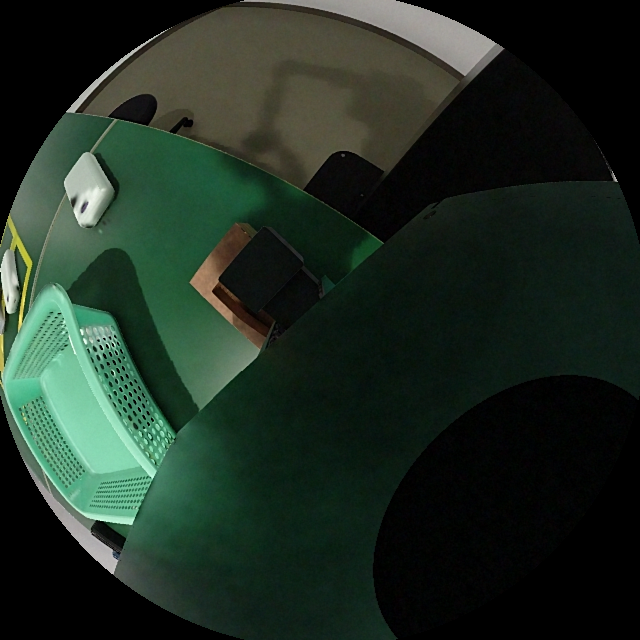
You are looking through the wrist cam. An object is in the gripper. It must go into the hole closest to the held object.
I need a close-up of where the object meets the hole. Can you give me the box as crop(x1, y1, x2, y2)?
crop(190, 150, 430, 390)
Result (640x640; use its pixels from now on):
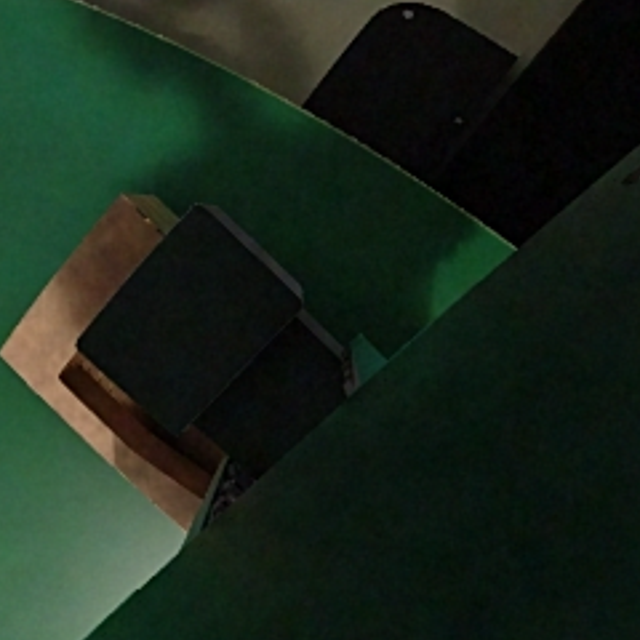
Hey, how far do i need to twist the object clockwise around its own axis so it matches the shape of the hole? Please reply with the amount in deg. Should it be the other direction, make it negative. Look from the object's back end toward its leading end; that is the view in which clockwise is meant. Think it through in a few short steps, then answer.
Across its leading end, its midline runs from [157, 263] to [314, 409]
Matched to the hole, that would run from [158, 262] to [314, 410]
So it's rolled about 1° anticlockwise
Answer: 1
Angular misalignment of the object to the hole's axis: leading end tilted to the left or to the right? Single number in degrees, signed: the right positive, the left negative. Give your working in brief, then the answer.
Leading end at [237, 337]
30 mm back along its center line: [225, 363]
If it were straight, that would be at [214, 362]
The difference has a component of 11.2 px to the right
At about 4.15 px/mm, that's 11.2 / 4.15 = 2.7 mm
Its back end leans asin(2.7 / 30) = 5° that way, so its leading end points to the left
Answer: -5
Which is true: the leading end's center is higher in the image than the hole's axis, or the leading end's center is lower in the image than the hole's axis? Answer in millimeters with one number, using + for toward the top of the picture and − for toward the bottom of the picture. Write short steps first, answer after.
Leading end at [237, 337], hole at [173, 395]
Gap along the axis ≈ 5.3 mm
Pushed straight in, it lands at [240, 333]
Its miss has a component of 59.9 px toward the top of the picture
Scale that way ≈ 3.28 px/mm
Offset = 59.9 / 3.28 = 18.3 mm
Answer: 18.3
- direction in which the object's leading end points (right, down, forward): [-0.08, -0.39, 0.92]
